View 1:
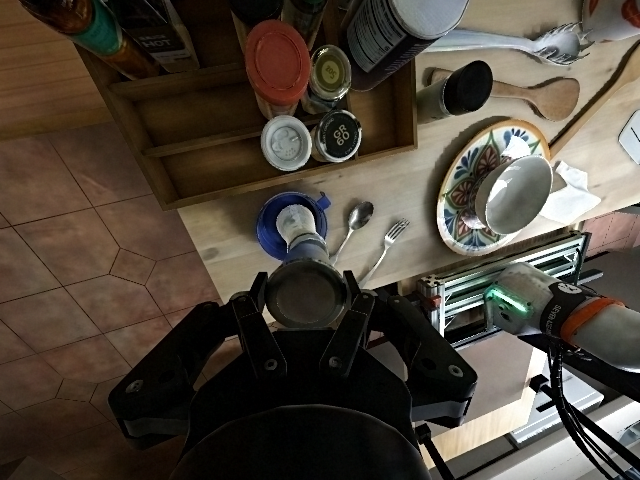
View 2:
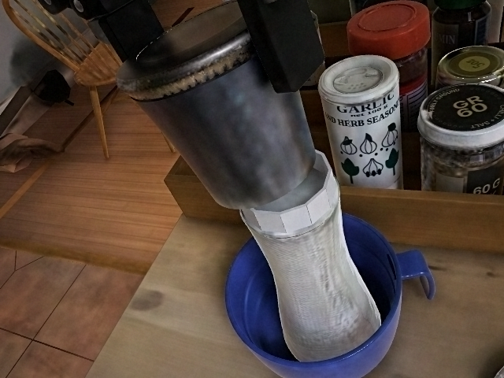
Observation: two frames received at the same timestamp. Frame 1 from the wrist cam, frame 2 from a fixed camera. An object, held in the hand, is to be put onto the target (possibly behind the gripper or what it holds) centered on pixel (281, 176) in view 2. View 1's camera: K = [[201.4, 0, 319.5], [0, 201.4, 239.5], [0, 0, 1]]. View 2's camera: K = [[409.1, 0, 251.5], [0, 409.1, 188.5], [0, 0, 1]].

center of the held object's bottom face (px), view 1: (306, 264)
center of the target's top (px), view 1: (309, 256)
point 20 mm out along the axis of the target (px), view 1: (313, 264)
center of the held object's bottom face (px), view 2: (262, 170)
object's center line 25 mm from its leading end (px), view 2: (238, 122)
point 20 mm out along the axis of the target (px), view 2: (270, 142)
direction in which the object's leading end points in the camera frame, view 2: [0.39, 0.74, 0.54]
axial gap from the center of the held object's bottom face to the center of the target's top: 7.6 mm
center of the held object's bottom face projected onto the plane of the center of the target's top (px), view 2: (266, 183)
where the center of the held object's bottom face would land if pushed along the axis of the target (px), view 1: (305, 261)
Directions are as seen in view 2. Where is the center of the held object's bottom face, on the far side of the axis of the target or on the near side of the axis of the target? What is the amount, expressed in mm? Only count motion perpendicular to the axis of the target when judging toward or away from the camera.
0.7 mm to the near side
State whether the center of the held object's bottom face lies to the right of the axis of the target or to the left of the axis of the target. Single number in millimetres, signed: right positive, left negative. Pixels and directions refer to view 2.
-7.1
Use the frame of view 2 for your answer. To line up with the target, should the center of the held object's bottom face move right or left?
right
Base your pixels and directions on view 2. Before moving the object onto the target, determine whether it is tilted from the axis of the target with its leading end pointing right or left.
right
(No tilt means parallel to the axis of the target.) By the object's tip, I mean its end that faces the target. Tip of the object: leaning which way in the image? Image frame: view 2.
Right
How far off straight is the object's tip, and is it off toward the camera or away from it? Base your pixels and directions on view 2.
9°, toward the camera
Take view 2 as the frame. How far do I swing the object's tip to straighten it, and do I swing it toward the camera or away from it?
9°, away from the camera
